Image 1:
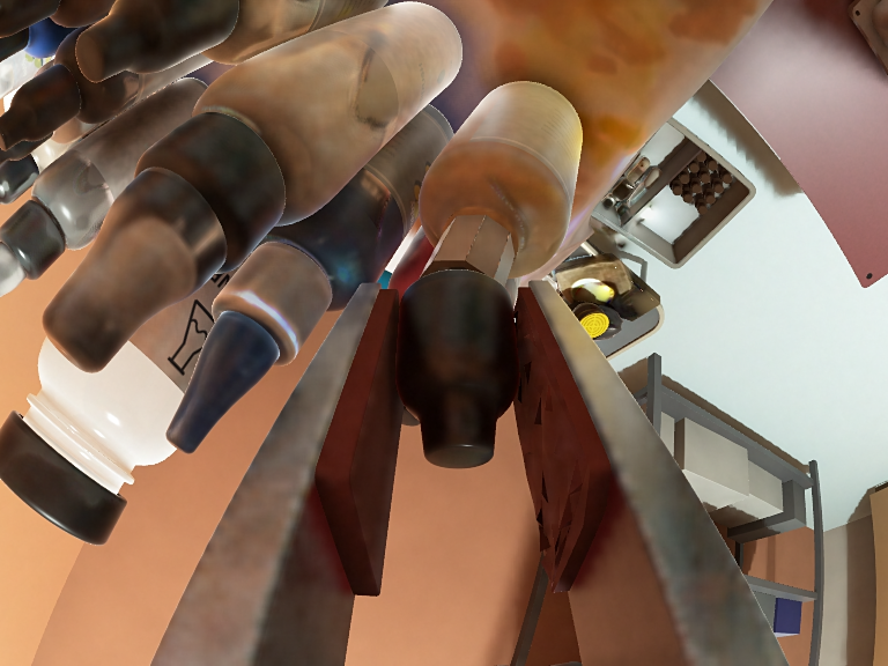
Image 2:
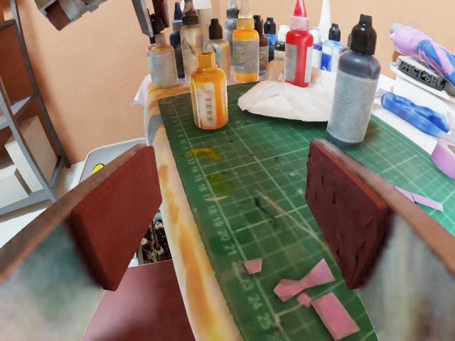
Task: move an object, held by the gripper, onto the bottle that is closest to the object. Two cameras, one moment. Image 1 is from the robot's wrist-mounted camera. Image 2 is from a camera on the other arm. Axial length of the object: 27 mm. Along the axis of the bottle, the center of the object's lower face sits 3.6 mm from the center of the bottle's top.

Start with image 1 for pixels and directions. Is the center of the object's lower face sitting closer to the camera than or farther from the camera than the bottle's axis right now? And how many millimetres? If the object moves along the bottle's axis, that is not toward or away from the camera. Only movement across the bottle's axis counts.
0 mm
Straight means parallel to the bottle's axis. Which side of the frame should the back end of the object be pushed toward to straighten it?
Left
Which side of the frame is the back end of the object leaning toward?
Right
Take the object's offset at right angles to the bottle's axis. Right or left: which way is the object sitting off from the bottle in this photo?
right
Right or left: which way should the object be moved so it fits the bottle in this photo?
left
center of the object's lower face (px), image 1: (456, 308)
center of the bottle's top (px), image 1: (458, 291)
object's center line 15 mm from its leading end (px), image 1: (457, 383)
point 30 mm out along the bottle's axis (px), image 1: (395, 439)
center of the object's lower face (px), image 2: (158, 31)
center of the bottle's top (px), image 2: (159, 33)
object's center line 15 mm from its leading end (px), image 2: (154, 22)
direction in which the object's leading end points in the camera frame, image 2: [0.29, 0.61, 0.74]
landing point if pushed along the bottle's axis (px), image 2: (158, 33)
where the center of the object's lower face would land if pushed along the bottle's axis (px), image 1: (462, 294)
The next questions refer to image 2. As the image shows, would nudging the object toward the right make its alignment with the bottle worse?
No
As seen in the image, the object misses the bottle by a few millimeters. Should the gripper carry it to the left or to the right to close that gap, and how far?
To the right, 1 mm
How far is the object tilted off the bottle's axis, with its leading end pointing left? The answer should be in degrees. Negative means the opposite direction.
-17
